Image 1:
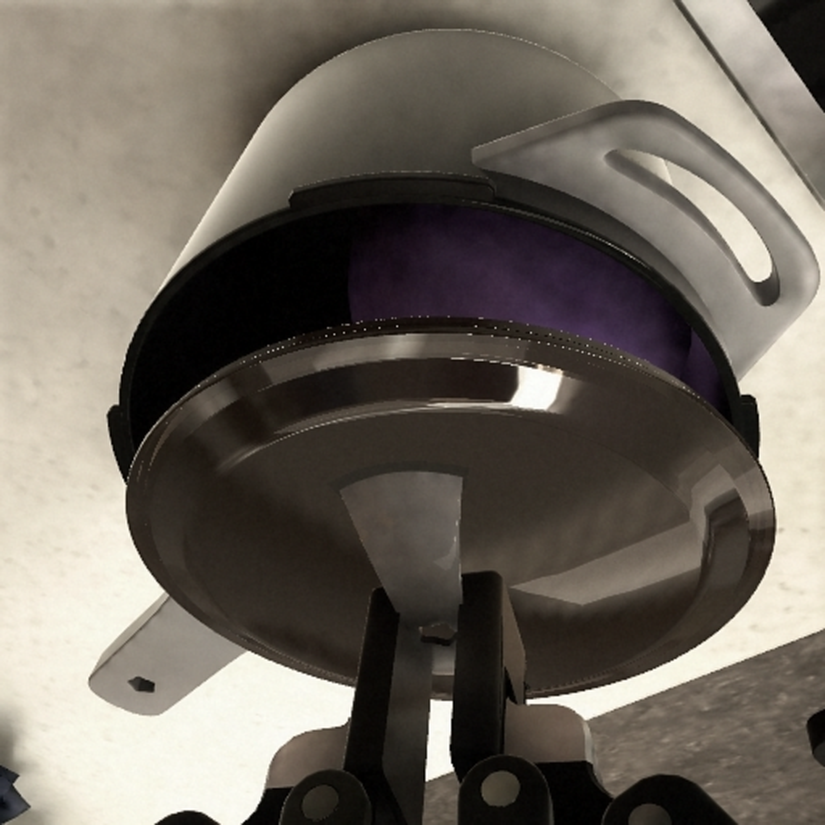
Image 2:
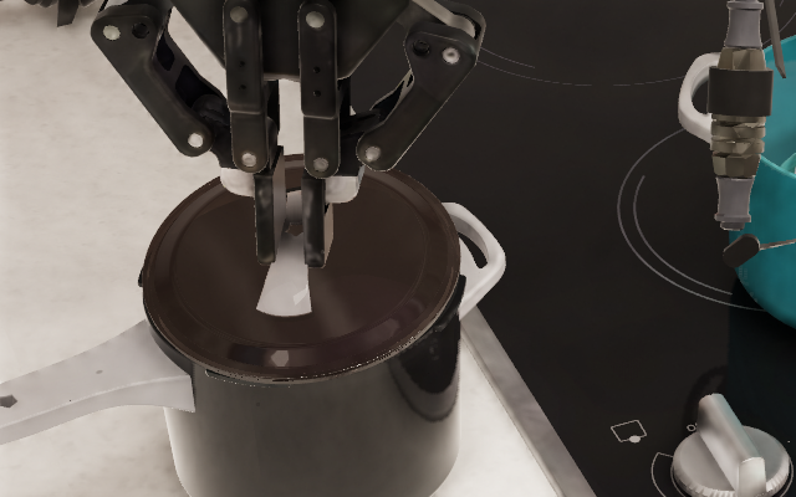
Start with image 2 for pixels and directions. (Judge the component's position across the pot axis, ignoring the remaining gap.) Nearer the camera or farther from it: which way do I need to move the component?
Farther from it.
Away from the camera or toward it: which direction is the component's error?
Toward the camera.
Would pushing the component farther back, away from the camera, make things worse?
No
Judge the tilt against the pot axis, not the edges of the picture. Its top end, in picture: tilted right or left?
left
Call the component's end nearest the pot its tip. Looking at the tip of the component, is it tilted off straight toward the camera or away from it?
Away
